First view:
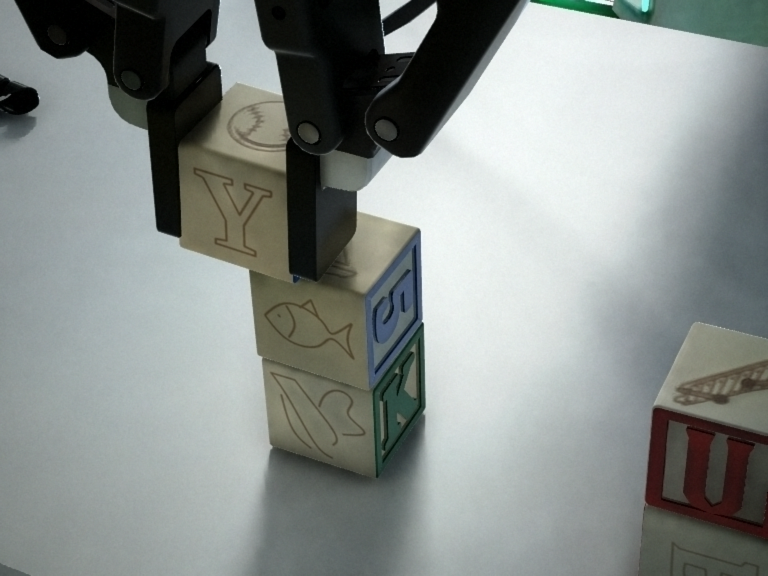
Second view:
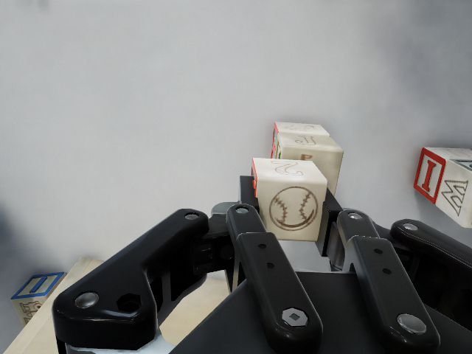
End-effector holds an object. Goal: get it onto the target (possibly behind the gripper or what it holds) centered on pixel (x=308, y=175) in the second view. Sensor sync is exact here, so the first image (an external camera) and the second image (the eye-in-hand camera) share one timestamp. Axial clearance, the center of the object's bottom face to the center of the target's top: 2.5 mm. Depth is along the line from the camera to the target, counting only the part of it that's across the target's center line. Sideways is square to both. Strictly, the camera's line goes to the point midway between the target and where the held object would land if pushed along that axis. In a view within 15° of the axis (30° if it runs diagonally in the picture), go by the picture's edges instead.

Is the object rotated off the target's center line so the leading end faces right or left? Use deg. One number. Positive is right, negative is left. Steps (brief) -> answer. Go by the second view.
Leading end at [279, 186]
30 mm back along its center line: [288, 211]
If it were straight, that would be at [285, 212]
The difference has a component of 3.7 px right
At about 2.33 px/mm, that's 3.7 / 2.33 = 1.6 mm
Its rear end leans asin(1.6 / 30) = 3° that way, so its leading end points left
Answer: -3

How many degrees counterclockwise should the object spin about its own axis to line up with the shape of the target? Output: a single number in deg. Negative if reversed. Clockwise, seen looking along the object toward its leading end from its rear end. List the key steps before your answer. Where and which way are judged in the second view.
Across its leading end, its midline runs from [249, 184] to [308, 187]
Matched to the target, that would run from [249, 184] to [308, 188]
So it's rolled about 1° counterclockwise
Answer: -1
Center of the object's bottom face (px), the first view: [266, 234]
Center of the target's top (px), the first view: [335, 243]
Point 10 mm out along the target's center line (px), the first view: [333, 208]
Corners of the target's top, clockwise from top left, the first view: [308, 194], [422, 225], [364, 296], [245, 261]
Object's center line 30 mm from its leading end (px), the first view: [264, 126]
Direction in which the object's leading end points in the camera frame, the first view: [-0.02, 0.78, 0.62]
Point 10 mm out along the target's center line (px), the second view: [312, 182]
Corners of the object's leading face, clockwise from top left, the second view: [252, 156], [312, 160], [304, 213], [247, 211]
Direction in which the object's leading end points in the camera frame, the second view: [-0.02, -0.34, 0.94]
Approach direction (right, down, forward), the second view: [0.03, -0.35, 0.94]
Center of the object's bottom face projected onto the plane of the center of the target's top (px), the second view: [278, 184]
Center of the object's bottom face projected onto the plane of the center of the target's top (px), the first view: [267, 242]
